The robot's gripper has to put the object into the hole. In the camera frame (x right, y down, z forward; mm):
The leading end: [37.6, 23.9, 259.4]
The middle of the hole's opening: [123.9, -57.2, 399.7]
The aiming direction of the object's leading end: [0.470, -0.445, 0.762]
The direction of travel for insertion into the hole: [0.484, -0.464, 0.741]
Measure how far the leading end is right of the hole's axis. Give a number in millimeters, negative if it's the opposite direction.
3.0
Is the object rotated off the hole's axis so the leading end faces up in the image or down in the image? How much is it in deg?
Down, 2°
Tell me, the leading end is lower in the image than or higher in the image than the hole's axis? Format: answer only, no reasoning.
Higher
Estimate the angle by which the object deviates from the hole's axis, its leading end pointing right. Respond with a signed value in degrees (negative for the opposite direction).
-1
